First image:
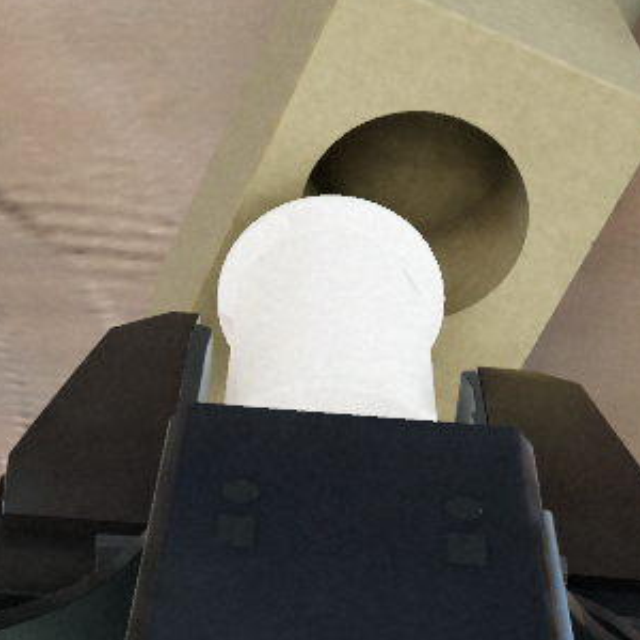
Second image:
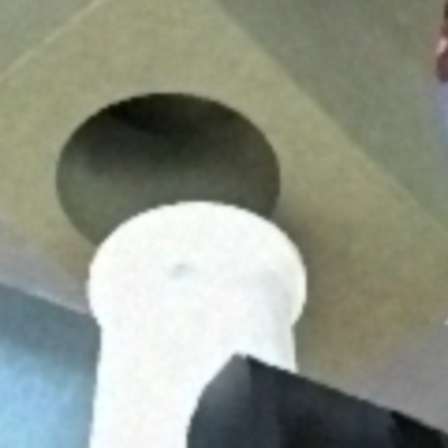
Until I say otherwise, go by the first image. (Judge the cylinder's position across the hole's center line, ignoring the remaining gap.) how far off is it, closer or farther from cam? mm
farther, 8.7 mm

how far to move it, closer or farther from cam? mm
closer, 8.7 mm

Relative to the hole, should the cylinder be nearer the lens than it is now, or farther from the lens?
Nearer

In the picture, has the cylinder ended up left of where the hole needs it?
Yes

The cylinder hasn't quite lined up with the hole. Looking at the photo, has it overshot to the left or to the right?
It has overshot to the left.

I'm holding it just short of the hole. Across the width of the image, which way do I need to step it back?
To the right.
